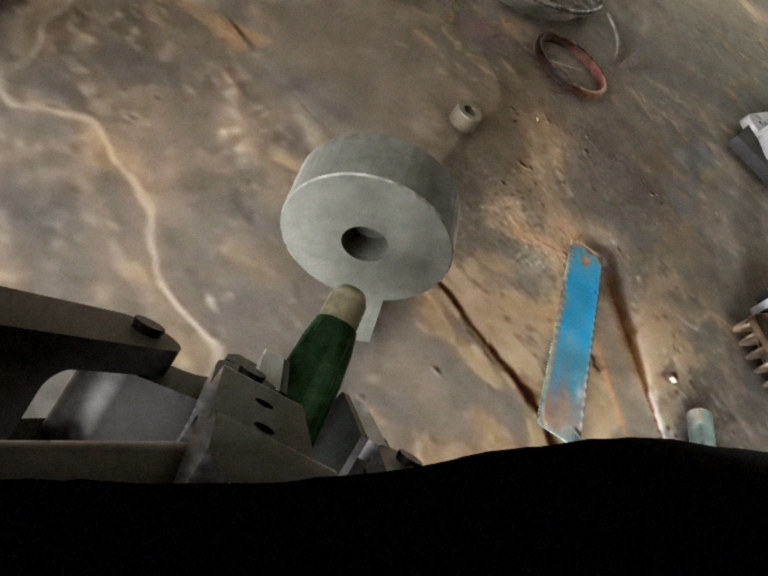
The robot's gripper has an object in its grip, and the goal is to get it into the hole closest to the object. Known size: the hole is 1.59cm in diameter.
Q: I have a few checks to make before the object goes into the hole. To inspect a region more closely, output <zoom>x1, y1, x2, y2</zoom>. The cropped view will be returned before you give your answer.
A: <zoom>220, 90, 570, 440</zoom>
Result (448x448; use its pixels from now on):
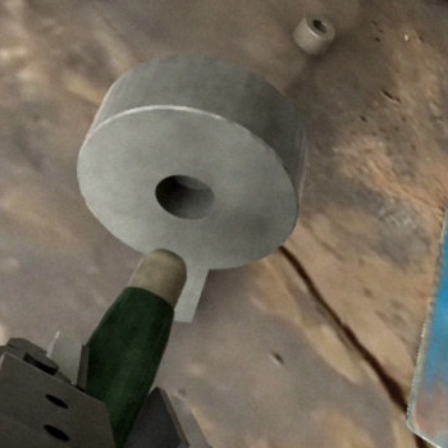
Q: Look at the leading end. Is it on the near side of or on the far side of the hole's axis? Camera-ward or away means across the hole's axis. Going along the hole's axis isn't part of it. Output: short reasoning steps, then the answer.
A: Leading end at (170, 256), hole at (185, 198)
Gap along the axis ≈ 26.4 mm
Pushed straight in, it lands at (195, 174)
Its miss has a component of 25.3 px to the near side
Scale that way ≈ 2.77 px/mm
Offset = 25.3 / 2.77 = 9.1 mm
Answer: near side
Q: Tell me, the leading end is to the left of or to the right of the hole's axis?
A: right
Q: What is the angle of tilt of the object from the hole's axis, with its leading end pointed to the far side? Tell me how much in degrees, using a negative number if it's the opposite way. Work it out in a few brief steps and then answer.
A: If it were straight, the object would be seen about 52° from end-on
It's seen about 63° from end-on
Its rear end leans 63 - 52 = 11° to the far side, so its leading end points to the near side
Answer: -11
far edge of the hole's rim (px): (179, 217)
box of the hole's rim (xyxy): [155, 175, 216, 219]
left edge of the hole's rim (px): (155, 188)
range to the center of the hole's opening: 18.5 cm
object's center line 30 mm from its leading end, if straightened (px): (135, 372)
